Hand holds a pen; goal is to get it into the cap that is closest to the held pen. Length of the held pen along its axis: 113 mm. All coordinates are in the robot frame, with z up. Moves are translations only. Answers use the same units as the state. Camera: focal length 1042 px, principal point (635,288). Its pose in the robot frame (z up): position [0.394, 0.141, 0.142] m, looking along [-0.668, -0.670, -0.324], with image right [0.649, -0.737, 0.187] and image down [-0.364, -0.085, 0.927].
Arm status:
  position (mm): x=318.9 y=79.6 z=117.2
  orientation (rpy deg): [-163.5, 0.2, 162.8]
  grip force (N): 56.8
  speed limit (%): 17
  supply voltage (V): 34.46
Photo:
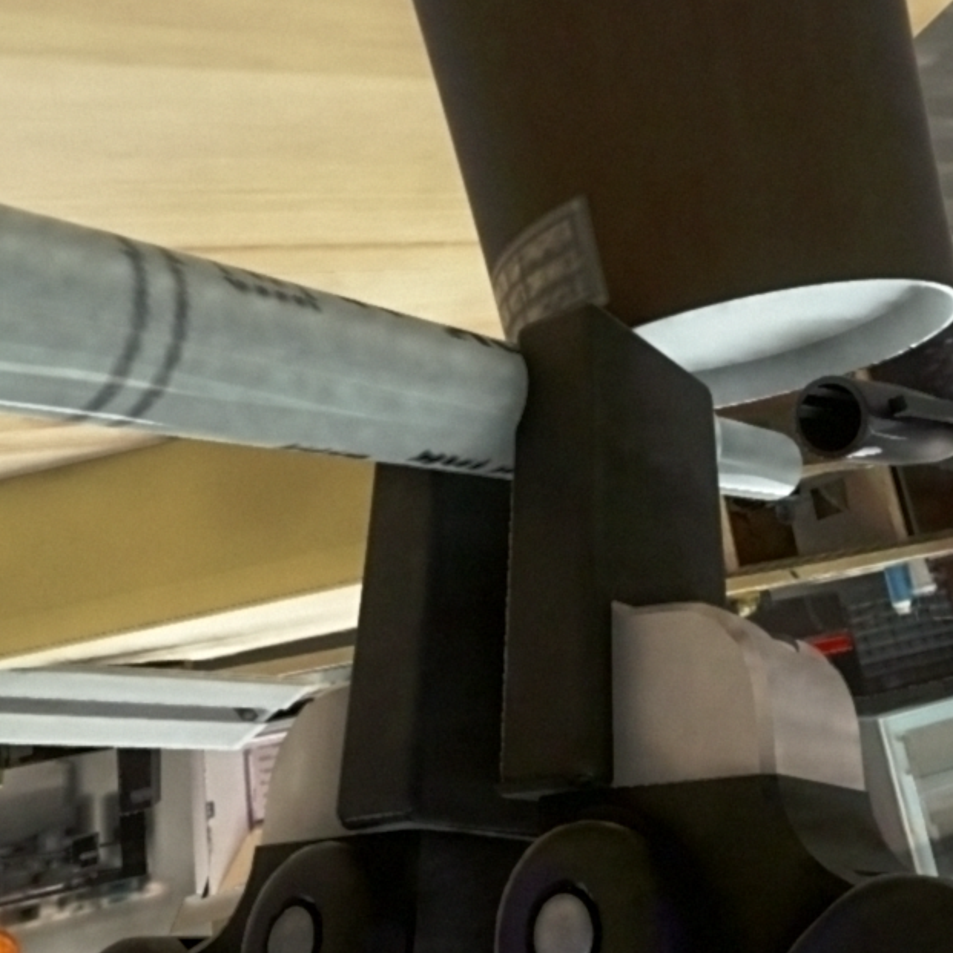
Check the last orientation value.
[-163.5, 0.2, 162.8]
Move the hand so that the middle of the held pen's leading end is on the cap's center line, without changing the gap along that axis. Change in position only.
x=-0.1 y=-0.1 z=-7.9
